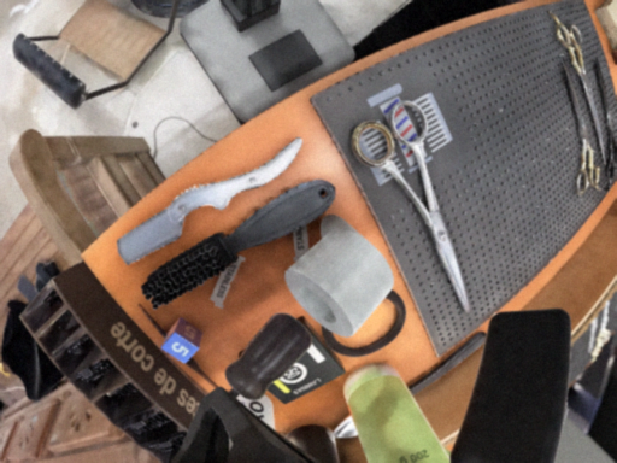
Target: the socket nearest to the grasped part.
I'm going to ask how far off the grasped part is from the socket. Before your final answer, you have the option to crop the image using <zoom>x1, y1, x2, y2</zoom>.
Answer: <zoom>200, 220, 410, 430</zoom>
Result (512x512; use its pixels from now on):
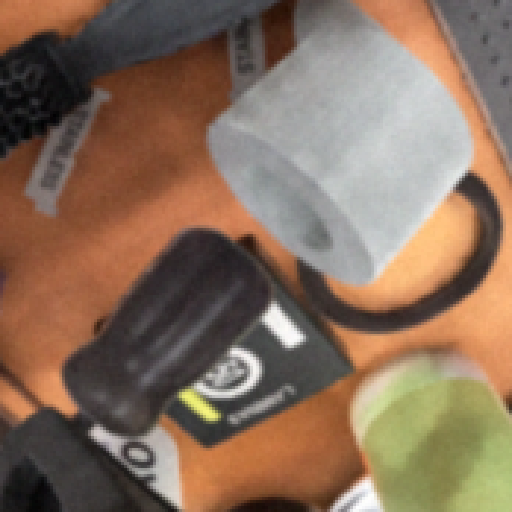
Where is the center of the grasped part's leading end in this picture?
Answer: (239, 251)
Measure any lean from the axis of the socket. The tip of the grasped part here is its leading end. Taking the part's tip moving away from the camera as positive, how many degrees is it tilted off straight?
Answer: -3°
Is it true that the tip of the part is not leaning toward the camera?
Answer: No
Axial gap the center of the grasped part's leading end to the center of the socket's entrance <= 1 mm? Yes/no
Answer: No
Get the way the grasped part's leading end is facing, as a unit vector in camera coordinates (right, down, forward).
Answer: [0.63, -0.65, 0.42]
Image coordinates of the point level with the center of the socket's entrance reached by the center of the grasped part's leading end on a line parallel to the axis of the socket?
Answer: (284, 207)
